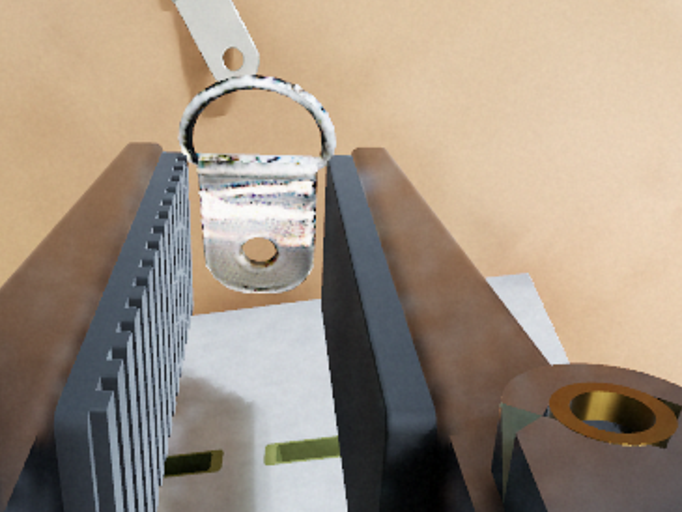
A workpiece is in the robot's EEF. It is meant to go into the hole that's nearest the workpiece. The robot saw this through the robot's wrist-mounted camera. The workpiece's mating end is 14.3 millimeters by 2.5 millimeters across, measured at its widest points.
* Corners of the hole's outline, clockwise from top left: (276,444), (383,431), (385,450), (275,462)
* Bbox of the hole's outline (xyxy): [275, 431, 385, 462]
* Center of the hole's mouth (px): (329,447)
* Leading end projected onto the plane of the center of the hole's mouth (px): (291,450)
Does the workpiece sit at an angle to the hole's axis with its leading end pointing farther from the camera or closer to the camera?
Farther
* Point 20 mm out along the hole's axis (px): (309,331)
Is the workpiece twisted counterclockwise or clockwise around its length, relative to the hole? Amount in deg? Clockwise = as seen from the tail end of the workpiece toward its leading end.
Clockwise, 2 deg
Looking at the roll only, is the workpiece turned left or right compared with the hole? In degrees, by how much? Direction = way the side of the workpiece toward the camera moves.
Left, 2 deg
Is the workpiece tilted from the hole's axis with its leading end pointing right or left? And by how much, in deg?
Left, 8 deg
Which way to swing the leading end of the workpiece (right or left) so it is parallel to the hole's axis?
Right
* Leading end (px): (260,291)
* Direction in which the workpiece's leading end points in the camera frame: [-0.03, 0.71, 0.70]
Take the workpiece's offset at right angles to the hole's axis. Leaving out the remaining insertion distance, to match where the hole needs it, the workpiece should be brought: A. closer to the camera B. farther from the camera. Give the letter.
A
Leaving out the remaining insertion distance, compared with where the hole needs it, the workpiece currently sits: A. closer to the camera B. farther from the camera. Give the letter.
B
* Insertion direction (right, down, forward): [0.15, 0.83, 0.53]
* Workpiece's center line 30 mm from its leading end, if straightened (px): (214,63)
